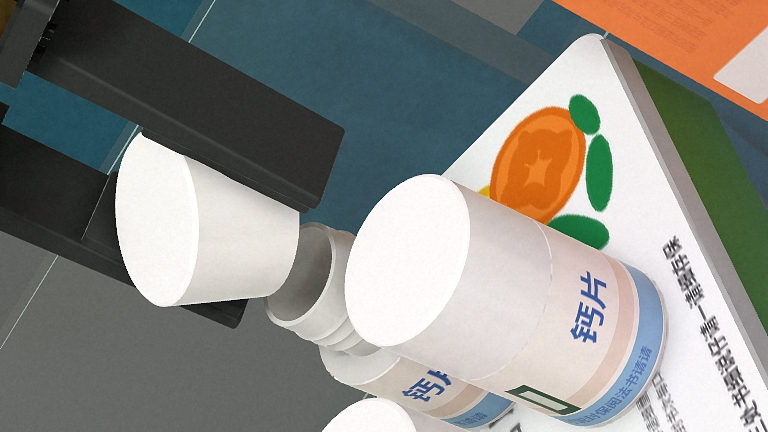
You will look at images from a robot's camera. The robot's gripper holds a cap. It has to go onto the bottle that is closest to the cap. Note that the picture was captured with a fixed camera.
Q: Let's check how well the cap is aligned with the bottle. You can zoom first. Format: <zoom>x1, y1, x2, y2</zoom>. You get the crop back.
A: <zoom>110, 40, 470, 400</zoom>
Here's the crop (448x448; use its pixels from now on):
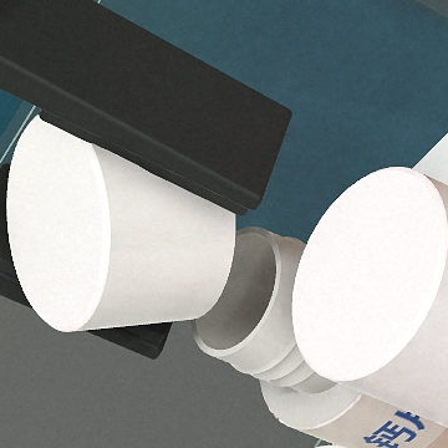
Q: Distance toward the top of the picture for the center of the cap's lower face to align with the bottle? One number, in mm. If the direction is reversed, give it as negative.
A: -9.8
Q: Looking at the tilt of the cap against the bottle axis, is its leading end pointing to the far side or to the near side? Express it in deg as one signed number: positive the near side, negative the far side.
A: 2
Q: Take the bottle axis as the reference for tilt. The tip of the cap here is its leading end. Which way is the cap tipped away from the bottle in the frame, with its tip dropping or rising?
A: rising
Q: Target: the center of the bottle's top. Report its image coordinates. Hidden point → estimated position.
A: x=234, y=290
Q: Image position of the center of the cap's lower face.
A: x=182, y=211
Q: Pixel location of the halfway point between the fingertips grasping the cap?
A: x=219, y=236
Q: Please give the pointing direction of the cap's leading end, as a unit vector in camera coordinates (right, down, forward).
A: [0.85, -0.07, 0.53]
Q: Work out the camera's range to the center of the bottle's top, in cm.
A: 55.3 cm
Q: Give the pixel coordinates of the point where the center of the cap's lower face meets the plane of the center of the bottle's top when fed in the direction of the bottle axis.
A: x=257, y=243
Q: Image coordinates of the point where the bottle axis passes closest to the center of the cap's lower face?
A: x=159, y=259
